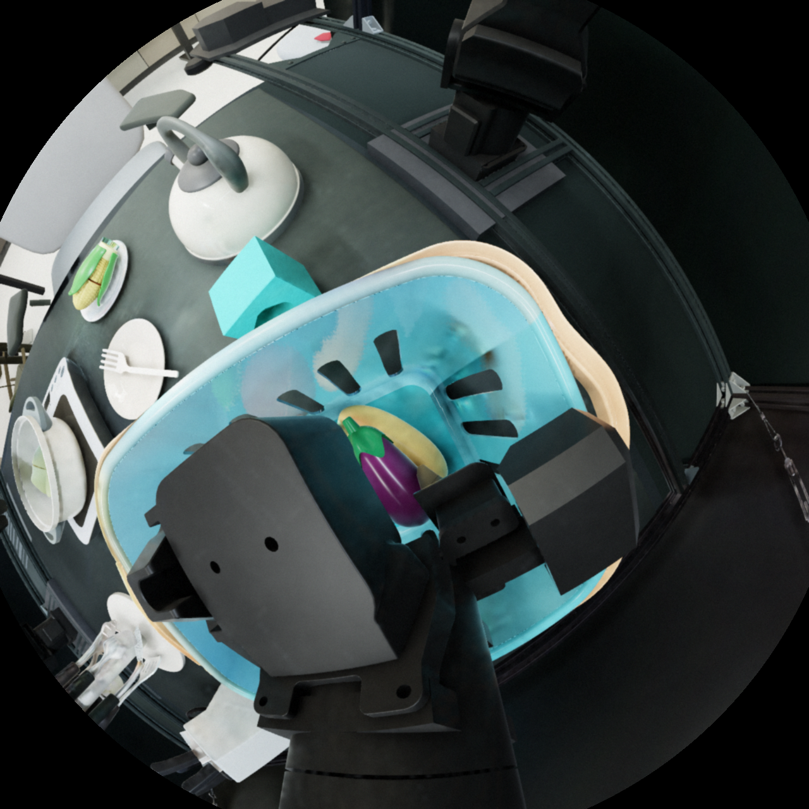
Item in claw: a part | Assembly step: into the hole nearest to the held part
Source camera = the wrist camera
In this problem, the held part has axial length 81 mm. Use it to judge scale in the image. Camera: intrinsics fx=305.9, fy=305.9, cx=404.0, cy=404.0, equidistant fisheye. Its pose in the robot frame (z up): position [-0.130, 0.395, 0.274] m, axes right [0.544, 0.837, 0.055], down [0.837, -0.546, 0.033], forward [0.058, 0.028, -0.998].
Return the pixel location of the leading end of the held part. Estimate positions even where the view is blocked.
(345, 418)
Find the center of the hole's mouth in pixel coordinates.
(275, 320)
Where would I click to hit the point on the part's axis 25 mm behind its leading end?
(371, 452)
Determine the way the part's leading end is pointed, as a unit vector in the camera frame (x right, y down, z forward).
[-0.59, -0.80, -0.12]
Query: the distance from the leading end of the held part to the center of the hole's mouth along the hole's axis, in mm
73.5
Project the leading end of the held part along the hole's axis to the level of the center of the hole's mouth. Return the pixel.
(293, 326)
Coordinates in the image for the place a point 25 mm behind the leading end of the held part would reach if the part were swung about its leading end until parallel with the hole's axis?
(367, 455)
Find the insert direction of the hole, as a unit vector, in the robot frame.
[-0.97, 0.00, -0.26]
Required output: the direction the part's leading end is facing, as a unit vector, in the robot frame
[-1.00, -0.06, 0.06]
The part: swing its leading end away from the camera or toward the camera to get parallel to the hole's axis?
Away
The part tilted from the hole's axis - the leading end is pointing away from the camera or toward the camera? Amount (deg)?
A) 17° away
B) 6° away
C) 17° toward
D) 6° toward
C
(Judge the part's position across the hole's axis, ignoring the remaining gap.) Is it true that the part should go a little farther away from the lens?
No
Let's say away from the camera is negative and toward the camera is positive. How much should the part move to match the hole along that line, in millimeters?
+15.8 mm
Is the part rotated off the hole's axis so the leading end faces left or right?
Left
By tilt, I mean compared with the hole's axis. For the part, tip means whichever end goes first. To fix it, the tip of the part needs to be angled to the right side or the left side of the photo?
It needs to be angled to the right side.
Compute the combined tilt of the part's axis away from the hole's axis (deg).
19
